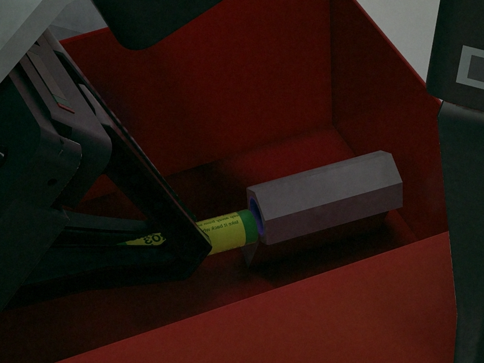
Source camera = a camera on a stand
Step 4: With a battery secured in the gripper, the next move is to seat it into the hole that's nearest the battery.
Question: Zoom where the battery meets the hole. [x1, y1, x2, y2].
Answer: [180, 180, 280, 280]
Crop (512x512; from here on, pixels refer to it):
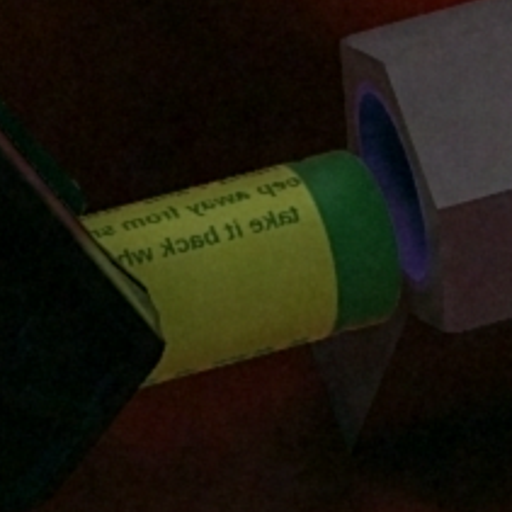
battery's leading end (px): (385, 229)
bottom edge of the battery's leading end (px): (407, 314)

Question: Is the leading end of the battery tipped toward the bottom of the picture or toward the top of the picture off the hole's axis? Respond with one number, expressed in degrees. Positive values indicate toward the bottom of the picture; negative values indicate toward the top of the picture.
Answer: 1

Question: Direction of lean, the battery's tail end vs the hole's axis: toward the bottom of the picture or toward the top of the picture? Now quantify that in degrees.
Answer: up, 1°

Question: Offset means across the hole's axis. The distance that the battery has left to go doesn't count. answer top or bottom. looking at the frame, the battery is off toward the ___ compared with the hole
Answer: bottom

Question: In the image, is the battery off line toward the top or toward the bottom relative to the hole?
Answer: Toward the bottom

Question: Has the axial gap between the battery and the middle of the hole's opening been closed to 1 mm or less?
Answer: yes
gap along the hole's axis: 1 mm
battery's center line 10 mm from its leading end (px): (227, 271)
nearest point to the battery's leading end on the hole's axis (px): (380, 189)

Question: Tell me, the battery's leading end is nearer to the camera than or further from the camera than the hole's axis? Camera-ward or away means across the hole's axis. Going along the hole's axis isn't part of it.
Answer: further

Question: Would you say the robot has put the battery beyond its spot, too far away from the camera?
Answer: Yes
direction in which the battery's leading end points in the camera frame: [0.91, -0.23, 0.34]
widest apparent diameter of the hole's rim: 194 px
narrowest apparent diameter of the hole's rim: 44 px
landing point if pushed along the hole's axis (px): (397, 225)
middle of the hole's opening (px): (392, 186)

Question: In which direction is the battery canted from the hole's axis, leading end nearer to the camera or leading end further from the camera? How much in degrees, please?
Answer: further, 7°
